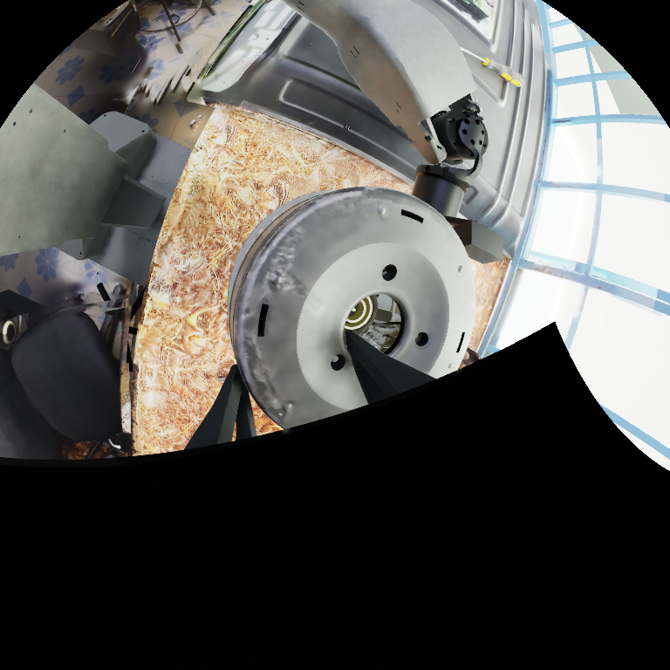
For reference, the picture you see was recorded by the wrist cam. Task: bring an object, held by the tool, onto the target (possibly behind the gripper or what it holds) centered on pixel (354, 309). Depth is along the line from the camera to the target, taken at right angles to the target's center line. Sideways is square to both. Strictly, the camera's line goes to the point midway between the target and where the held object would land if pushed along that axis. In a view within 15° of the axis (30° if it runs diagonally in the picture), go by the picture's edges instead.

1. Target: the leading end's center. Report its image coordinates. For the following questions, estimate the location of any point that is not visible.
[359, 318]
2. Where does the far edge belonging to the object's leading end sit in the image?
[430, 363]
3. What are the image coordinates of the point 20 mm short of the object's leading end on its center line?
[375, 328]
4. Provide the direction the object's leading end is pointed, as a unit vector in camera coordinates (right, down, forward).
[-0.37, -0.32, 0.88]
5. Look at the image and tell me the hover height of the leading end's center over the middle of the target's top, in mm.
3.8
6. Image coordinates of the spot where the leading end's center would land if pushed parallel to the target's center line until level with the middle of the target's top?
[356, 316]
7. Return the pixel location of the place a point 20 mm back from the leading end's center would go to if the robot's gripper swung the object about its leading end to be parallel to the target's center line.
[374, 328]
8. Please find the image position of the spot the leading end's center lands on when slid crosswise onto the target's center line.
[356, 311]
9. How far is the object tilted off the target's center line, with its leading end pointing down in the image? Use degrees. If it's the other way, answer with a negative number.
1
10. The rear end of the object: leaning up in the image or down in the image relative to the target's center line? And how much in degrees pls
1 deg up
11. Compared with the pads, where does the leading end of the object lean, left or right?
Left
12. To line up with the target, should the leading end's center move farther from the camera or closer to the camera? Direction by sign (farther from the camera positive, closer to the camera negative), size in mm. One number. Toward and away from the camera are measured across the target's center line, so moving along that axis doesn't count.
-4.3
